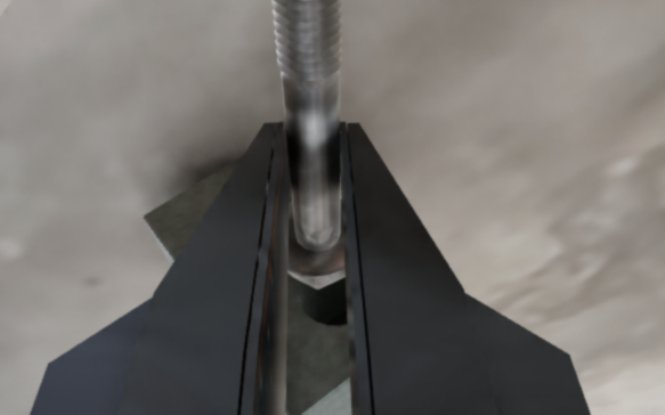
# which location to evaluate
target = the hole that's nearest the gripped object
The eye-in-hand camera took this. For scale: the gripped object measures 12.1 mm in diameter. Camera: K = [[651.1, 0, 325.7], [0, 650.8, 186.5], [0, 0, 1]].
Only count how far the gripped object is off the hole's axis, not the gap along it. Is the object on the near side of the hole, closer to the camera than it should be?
Yes

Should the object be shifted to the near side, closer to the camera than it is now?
No

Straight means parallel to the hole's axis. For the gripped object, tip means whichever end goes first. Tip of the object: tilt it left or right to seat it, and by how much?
Right by 9°

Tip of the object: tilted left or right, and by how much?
Left by 9°

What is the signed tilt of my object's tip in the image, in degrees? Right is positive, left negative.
-9°

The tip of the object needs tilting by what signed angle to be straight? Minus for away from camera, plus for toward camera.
+5°

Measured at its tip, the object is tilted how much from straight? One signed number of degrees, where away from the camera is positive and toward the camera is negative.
+5°

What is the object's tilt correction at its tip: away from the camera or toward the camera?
The tip needs 5° toward the camera.
